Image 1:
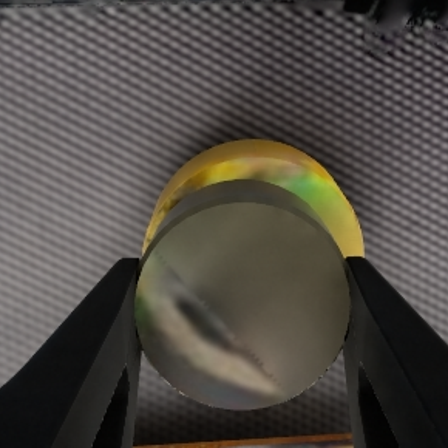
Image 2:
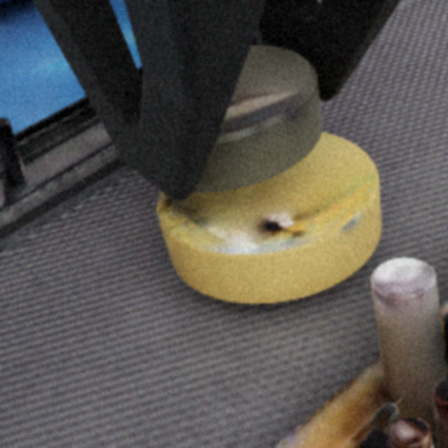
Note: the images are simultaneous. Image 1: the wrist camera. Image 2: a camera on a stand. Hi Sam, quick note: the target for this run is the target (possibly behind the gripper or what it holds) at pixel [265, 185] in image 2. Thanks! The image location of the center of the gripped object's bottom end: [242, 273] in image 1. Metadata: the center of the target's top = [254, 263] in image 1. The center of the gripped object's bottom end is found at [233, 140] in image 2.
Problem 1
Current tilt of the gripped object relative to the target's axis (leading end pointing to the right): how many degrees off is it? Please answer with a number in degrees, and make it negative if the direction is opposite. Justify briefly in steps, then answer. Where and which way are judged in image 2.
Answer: Leading end at [233, 140]
10 mm back along its center line: [220, 90]
If it were straight, that would be at [223, 89]
The difference has a component of 3.0 px to the left
At about 5.98 px/mm, that's 3.0 / 5.98 = 0.5 mm
Its back end leans asin(0.5 / 10) = 3° that way, so its leading end points to the right
So: 3

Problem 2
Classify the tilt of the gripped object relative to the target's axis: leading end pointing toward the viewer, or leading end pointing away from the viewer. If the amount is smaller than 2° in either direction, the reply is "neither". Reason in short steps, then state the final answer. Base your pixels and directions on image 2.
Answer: Leading end at [233, 140]
10 mm back along its center line: [220, 90]
If it were straight, that would be at [223, 89]
The difference has a component of 0.4 px away from the viewer
At about 2.77 px/mm, that's 0.4 / 2.77 = 0.1 mm
Its back end leans asin(0.1 / 10) = 1° that way, so its leading end points toward the viewer
So: neither

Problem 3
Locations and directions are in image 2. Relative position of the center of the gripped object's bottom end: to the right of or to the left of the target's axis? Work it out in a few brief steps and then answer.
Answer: Leading end at [233, 140], target at [265, 185]
Gap along the axis ≈ 9.4 mm
Pushed straight on, it lands at [242, 186]
Its miss has a component of 23.5 px to the left
Scale that way ≈ 5.72 px/mm
Offset = 23.5 / 5.72 = 4.1 mm
So: left

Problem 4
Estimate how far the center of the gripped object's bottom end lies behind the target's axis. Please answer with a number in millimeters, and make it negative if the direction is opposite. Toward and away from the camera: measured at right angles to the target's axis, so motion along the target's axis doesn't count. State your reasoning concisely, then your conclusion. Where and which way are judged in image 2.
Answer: Image 2: leading end at [233, 140], target at [265, 185]
Image 1: leading end at [242, 273], target at [254, 263]
Let g be the gap along the axis, d the offset away from image 2's camera, and s the offset to the right in image 2
s ≈ -4.1 mm
In image 2 it looks 8.5 mm out along the axis: 0.84 g + 0.54 d + 0.01 s = 8.5
In image 1 it looks 1.3 mm out along the axis: 0.47 g - 0.63 d + 0.62 s = 1.3
Solving: g = 9.5 mm, d = 1.0 mm
So: 1.0
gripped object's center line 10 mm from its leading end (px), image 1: [242, 306]
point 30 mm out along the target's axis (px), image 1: [269, 379]
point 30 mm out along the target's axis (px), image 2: [237, 31]
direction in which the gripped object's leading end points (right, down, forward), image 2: [0.22, 0.86, 0.45]
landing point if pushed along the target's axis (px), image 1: [239, 245]

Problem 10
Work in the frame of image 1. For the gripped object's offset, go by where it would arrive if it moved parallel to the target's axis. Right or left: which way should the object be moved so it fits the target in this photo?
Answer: right

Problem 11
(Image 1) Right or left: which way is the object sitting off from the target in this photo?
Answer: left
